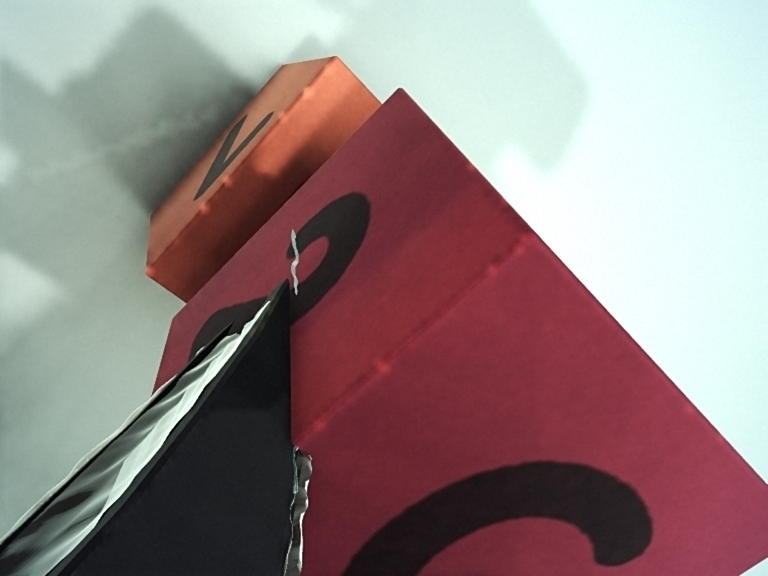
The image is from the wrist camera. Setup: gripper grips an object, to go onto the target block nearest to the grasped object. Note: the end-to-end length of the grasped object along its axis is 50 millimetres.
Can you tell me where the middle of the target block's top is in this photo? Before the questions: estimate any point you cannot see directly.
[345, 255]

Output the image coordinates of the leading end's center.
[392, 305]

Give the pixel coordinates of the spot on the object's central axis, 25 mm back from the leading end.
[424, 402]

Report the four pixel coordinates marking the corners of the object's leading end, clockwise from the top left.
[399, 84], [592, 294], [387, 462], [171, 318]

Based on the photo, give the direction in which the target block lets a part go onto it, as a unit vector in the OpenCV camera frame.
[-0.33, -0.30, 0.90]

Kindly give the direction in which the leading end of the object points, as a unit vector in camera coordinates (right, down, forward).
[-0.16, -0.48, 0.86]

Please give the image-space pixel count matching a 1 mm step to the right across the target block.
5.2

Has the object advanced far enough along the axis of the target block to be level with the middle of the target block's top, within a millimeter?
no

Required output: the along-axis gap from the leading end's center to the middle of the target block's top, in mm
16.8 mm

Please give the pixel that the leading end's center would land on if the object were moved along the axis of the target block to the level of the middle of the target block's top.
[362, 276]

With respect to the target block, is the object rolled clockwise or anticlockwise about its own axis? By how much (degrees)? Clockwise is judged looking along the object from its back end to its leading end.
anticlockwise, 1°

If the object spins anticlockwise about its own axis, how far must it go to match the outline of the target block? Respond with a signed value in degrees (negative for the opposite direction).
-1

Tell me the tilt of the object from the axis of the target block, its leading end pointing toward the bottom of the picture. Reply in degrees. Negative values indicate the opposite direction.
-11

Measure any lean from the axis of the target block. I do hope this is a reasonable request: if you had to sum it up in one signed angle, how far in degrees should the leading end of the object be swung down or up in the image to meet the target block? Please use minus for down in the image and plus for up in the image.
-11°

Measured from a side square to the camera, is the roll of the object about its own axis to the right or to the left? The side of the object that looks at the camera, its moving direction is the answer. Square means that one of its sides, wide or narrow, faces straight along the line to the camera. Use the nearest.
left

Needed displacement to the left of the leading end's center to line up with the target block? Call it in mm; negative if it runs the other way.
3.4

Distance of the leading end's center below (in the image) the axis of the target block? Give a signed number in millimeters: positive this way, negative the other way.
4.5

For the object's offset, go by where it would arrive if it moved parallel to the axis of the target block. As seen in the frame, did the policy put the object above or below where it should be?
Below
